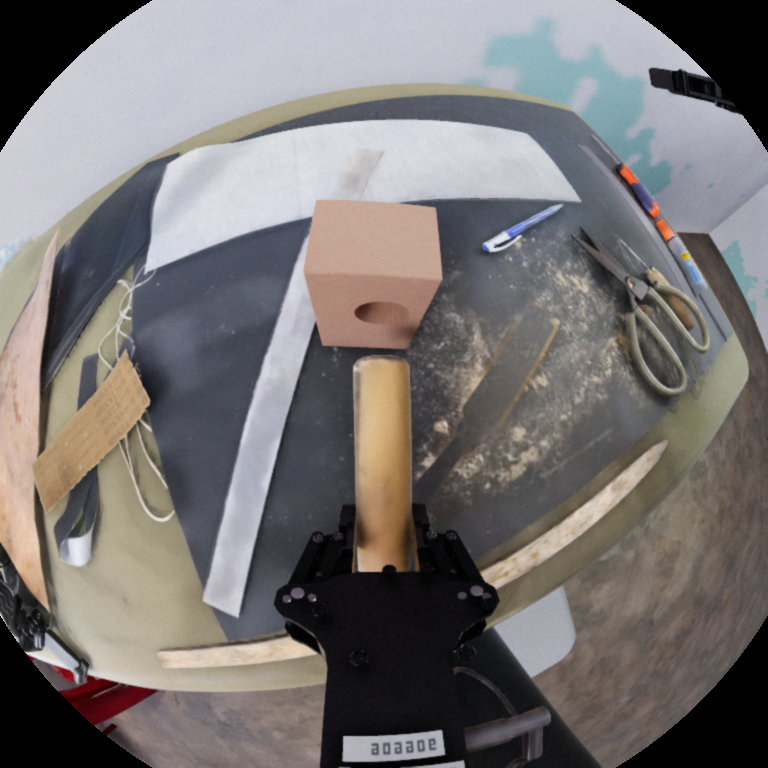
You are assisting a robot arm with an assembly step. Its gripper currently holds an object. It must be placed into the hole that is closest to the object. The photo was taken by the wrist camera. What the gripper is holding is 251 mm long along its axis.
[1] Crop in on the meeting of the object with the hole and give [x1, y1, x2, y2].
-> [220, 250, 590, 620]
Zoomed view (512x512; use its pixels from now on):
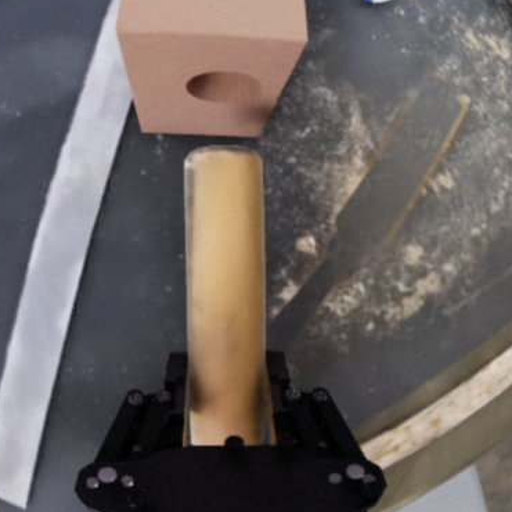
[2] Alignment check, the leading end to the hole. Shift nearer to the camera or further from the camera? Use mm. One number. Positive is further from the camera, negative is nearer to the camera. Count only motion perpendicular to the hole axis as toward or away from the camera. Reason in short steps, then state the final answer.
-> Leading end at [223, 151], hole at [224, 88]
Gap along the axis ≈ 28.7 mm
Pushed straight in, it lands at [224, 88]
Its miss has a component of 0.1 px nearer to the camera
Scale that way ≈ 0.99 px/mm
Offset = 0.1 / 0.99 = 0.1 mm
=> 0.1
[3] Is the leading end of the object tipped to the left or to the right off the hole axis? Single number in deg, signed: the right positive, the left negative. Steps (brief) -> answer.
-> Leading end at [223, 151]
50 mm back along its center line: [224, 274]
If it were straight, that would be at [221, 275]
The difference has a component of 3.1 px to the right
At about 2.53 px/mm, that's 3.1 / 2.53 = 1.2 mm
Its tail end leans asin(1.2 / 50) = 1° that way, so its leading end points to the left
=> -1
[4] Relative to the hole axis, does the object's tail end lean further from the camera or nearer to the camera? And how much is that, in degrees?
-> further, 4°
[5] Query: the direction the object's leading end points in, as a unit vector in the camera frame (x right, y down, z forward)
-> [-0.01, -0.99, 0.14]
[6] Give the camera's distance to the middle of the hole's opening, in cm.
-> 18.6 cm
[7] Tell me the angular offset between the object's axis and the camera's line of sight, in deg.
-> 78°
